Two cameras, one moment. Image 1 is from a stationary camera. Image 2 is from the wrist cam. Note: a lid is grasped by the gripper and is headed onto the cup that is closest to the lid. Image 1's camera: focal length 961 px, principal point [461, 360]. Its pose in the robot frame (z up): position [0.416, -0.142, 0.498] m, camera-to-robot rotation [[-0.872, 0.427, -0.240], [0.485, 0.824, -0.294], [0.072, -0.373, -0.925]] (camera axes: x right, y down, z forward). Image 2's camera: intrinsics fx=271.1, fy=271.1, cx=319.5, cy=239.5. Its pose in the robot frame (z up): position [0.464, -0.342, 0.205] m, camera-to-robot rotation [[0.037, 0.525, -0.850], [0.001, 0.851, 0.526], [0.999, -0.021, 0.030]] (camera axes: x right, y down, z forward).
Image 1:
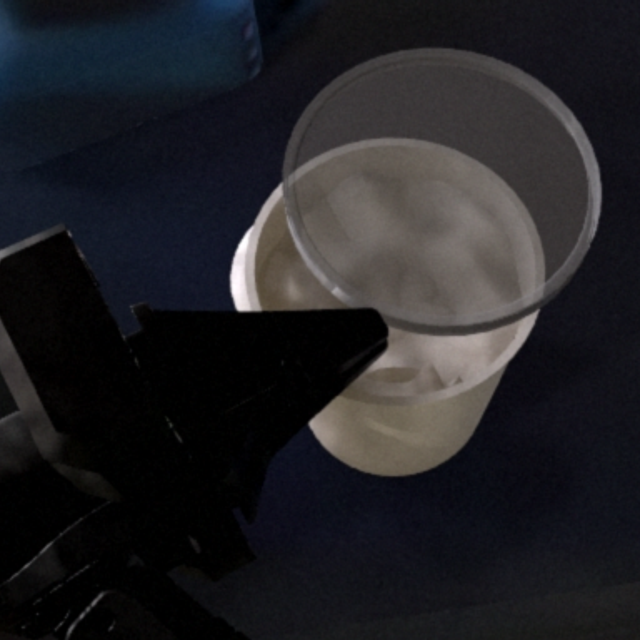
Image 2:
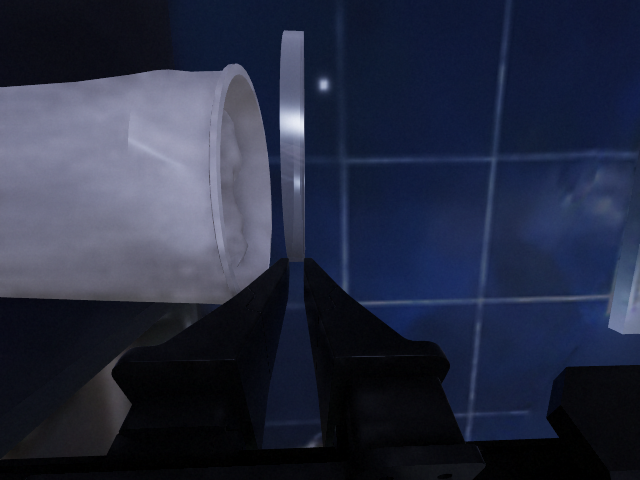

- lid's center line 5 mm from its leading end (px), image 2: [298, 159]
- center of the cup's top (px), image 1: [396, 264]
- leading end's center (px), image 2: [289, 159]
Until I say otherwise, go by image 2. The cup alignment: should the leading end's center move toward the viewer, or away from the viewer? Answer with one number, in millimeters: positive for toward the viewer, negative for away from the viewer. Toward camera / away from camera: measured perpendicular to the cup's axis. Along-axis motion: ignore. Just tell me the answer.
19.8
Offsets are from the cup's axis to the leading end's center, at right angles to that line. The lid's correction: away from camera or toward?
Toward the camera.
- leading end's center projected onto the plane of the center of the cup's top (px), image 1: [440, 214]
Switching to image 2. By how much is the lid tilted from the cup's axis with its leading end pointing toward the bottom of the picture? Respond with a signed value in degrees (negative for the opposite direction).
-1
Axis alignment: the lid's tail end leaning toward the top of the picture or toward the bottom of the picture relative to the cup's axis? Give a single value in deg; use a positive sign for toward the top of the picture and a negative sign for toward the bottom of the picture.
-1
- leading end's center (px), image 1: [442, 191]
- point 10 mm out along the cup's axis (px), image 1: [396, 251]
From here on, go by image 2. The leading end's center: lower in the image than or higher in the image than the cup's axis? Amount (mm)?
higher, 18.6 mm
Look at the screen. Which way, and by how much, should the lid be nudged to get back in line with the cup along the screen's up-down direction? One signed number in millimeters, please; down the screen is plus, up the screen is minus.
+18.6 mm
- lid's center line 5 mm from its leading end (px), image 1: [443, 184]
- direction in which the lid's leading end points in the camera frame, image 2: [-1.00, 0.00, -0.05]
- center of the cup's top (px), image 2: [255, 195]
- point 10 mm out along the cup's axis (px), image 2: [275, 195]
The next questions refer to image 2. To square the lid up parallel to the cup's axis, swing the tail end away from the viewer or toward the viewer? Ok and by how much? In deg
toward, 1°
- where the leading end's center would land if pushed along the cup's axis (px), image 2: [260, 159]
